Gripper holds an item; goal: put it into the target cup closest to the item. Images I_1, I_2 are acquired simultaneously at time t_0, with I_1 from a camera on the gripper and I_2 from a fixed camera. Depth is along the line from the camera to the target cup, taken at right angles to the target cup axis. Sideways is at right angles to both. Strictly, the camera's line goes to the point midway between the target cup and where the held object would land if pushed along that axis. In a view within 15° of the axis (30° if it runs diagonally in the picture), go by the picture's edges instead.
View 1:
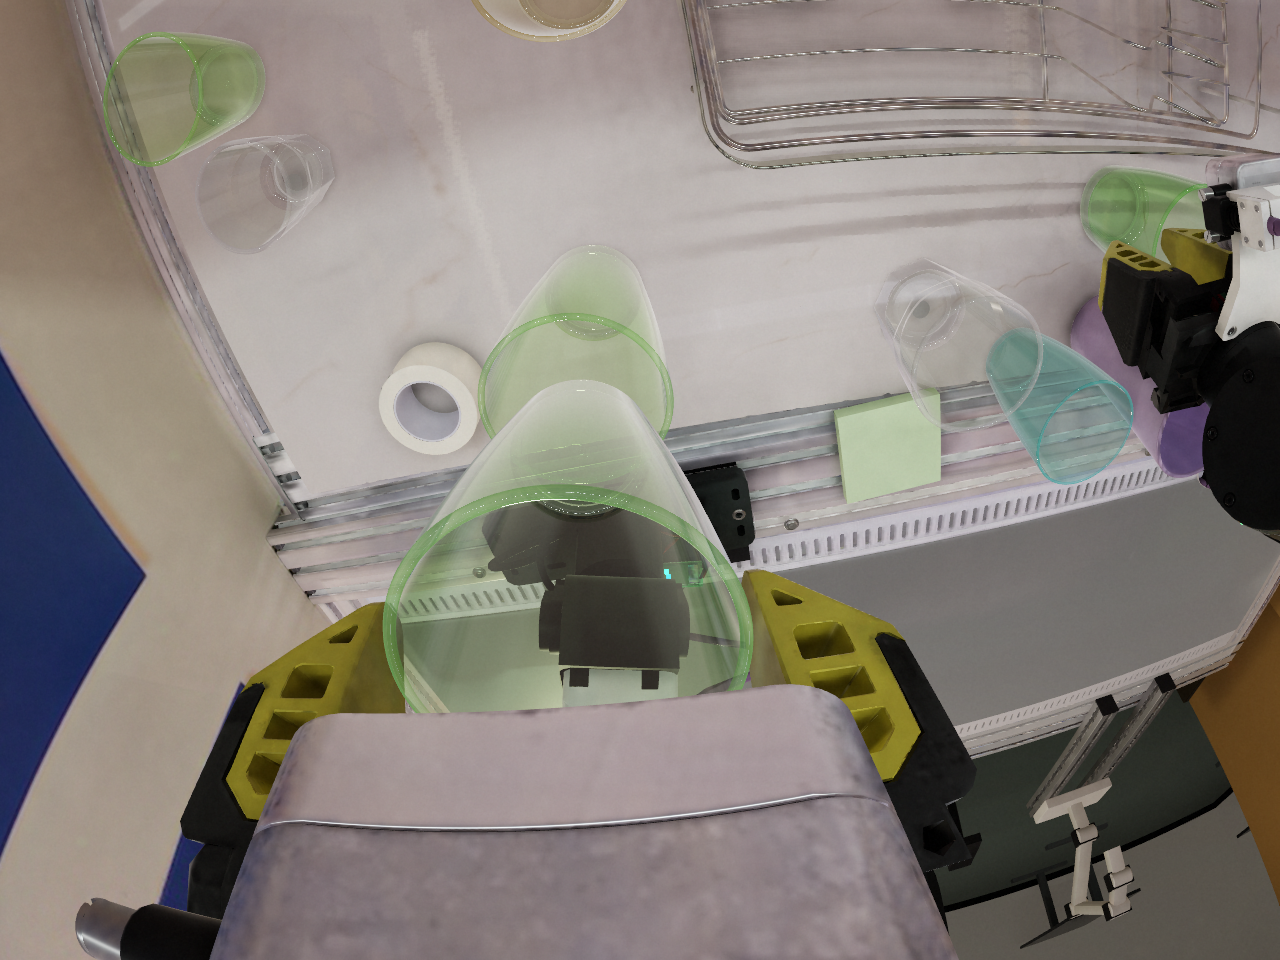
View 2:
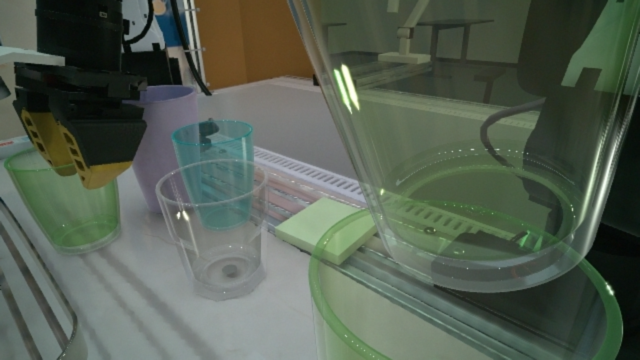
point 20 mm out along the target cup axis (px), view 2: (458,205)
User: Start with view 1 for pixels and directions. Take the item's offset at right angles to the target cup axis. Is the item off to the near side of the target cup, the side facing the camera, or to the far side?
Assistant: far
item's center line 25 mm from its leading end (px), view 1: (579,470)
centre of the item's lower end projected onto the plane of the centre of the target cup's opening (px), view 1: (582,436)
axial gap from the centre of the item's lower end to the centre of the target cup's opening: 9 mm
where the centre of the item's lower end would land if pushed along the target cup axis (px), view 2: (472,243)
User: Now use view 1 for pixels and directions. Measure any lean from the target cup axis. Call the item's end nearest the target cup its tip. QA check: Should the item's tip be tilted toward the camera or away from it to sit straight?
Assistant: The tip should be tilted 15.3° toward the camera.
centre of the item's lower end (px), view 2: (476,217)
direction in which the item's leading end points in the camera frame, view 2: [0.27, 0.83, 0.50]
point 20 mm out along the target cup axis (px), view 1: (570,432)
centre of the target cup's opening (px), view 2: (449,265)
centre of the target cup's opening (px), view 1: (574,406)
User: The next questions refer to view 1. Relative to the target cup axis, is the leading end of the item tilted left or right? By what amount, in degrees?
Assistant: 0.6° left
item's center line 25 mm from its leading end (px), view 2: (471,147)
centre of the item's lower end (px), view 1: (581,448)
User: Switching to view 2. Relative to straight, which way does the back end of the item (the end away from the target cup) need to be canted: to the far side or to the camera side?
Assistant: Far side
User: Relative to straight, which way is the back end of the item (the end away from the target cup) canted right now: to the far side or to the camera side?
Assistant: Camera side
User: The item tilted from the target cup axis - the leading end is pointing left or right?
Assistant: right
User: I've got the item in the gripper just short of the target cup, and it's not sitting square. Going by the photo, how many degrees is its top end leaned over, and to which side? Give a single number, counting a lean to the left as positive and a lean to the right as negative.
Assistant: 10.5°
